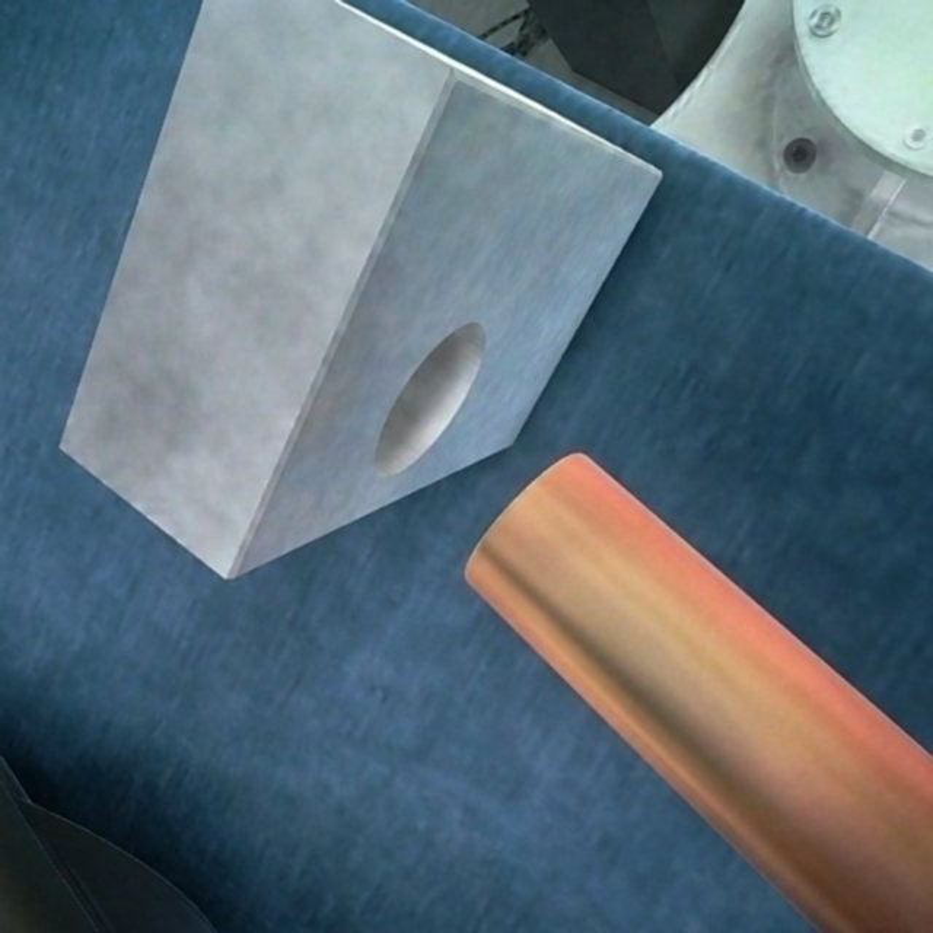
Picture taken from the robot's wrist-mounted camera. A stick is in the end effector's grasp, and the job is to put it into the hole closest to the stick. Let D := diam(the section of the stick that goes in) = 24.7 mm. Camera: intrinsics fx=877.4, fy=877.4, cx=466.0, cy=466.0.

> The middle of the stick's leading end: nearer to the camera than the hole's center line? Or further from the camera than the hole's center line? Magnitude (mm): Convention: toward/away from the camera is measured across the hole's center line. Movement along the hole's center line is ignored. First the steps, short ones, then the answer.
Leading end at (523, 515), hole at (432, 401)
Gap along the axis ≈ 19.3 mm
Pushed straight in, it lands at (415, 441)
Its miss has a component of 8.5 px further from the camera
Scale that way ≈ 2.16 px/mm
Offset = 8.5 / 2.16 = 3.9 mm
So: Further, 3.9 mm

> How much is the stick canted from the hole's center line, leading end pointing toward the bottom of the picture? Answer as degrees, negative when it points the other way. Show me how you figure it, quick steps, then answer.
Leading end at (523, 515)
50 mm back along its center line: (810, 783)
If it were straight, that would be at (843, 736)
The difference has a component of 56.2 px toward the bottom of the picture
At about 7.91 px/mm, that's 56.2 / 7.91 = 7.1 mm
Its rear end leans asin(7.1 / 50) = 8° that way, so its leading end points toward the top of the picture
So: -8

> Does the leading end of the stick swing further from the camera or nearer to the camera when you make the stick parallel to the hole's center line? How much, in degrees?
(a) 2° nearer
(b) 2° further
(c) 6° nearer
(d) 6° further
a

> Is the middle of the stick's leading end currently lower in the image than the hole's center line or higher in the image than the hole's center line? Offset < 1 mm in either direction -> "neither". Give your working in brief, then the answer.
Leading end at (523, 515), hole at (432, 401)
Gap along the axis ≈ 19.3 mm
Pushed straight in, it lands at (415, 441)
Its miss has a component of 42.7 px toward the bottom of the picture
Scale that way ≈ 6.93 px/mm
Offset = 42.7 / 6.93 = 6.2 mm
So: Lower
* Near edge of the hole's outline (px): (407, 381)
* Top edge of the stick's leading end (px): (581, 451)
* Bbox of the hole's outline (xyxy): [374, 323, 485, 476]
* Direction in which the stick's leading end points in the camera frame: [-0.70, -0.66, 0.28]
